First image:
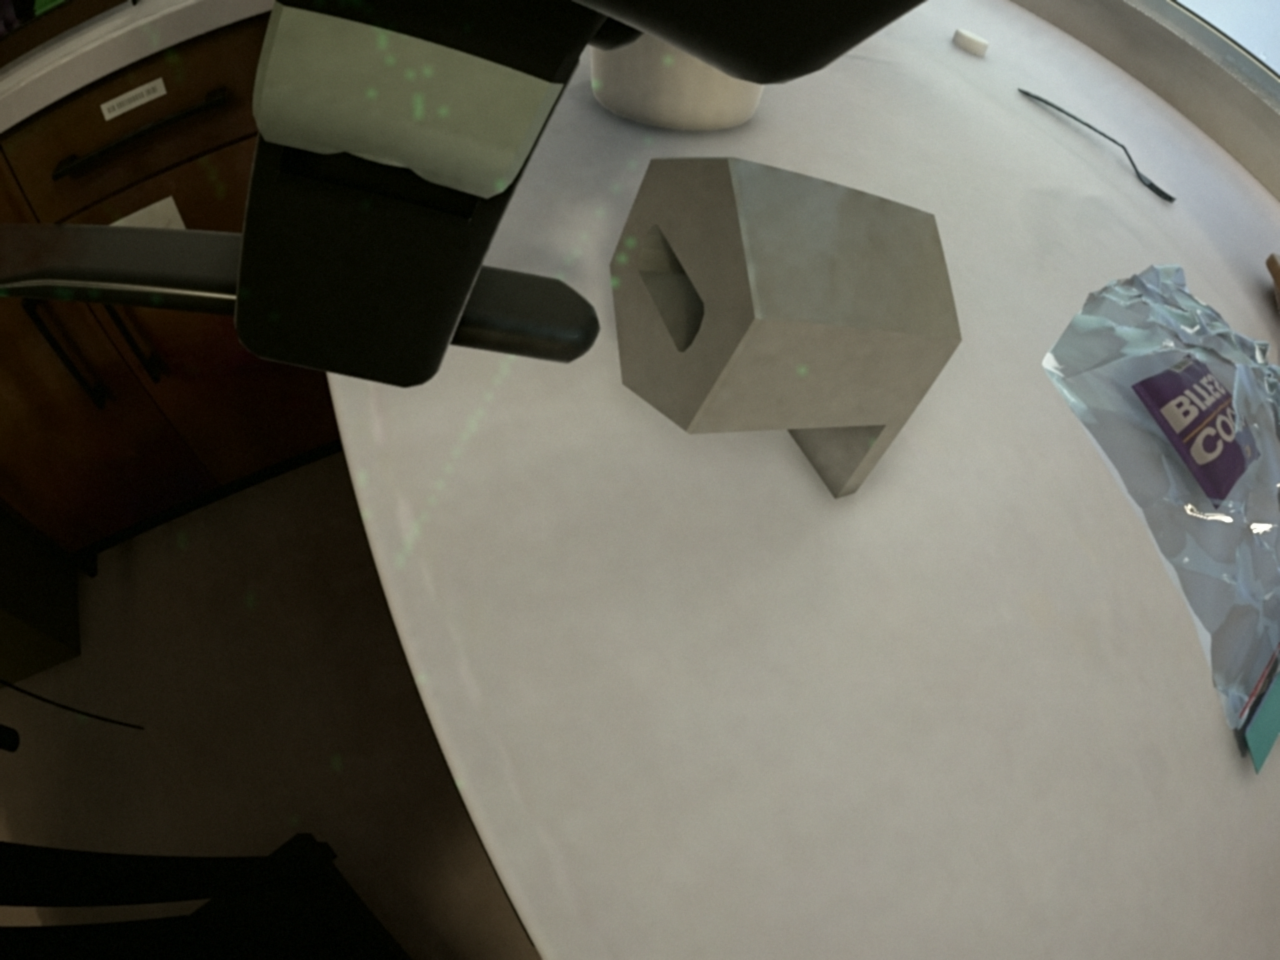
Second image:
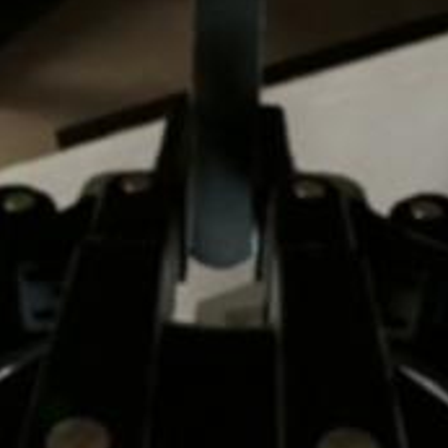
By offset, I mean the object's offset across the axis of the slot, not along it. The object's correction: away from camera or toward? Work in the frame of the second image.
Toward the camera.

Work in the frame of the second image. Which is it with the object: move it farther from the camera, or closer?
Move it closer to the camera, 0.7 mm.

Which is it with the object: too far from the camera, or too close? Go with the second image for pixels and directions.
Too far from the camera, 0.7 mm.

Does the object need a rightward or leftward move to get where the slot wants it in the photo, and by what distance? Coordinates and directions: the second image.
Rightward, 9.0 mm

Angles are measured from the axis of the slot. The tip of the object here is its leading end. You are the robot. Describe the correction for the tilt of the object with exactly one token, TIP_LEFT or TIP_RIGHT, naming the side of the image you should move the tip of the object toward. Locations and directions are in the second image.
TIP_RIGHT

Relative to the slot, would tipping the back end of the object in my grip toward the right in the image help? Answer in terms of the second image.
No

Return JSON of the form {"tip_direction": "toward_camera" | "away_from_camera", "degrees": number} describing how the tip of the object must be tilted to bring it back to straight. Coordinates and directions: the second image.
{"tip_direction": "toward_camera", "degrees": 5}

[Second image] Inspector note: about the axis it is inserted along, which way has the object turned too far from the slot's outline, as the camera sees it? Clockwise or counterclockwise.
counterclockwise

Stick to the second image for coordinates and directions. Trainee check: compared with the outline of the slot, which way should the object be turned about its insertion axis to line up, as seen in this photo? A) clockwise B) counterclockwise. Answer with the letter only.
A

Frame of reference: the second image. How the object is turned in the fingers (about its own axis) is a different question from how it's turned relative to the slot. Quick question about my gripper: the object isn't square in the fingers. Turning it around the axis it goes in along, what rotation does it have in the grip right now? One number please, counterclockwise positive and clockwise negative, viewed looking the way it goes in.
9°
